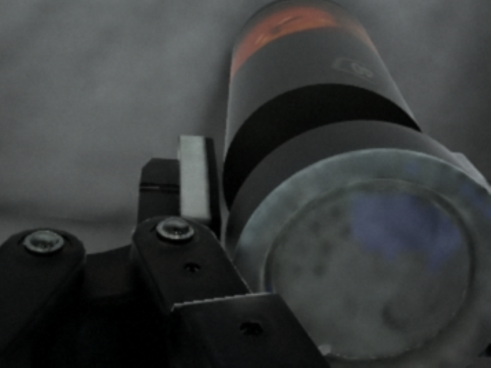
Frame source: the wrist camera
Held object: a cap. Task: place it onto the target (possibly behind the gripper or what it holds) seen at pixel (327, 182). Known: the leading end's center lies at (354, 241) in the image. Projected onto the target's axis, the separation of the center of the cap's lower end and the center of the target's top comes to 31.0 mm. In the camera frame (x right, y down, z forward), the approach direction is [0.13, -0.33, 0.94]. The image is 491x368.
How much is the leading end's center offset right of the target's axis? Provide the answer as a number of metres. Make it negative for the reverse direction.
0.0024
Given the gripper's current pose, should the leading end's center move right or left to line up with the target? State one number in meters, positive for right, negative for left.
-0.0024
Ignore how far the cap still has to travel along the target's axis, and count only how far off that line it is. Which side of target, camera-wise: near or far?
Near.
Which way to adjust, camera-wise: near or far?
Far.
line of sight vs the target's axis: 25°
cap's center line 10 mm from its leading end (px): (369, 274)
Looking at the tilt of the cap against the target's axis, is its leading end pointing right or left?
left
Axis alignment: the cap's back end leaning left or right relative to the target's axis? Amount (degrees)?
right, 6°
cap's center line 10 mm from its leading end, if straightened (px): (361, 274)
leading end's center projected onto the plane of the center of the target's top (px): (335, 163)
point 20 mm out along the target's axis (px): (336, 231)
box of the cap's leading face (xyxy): [225, 120, 485, 351]
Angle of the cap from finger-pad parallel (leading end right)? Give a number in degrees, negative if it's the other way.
0
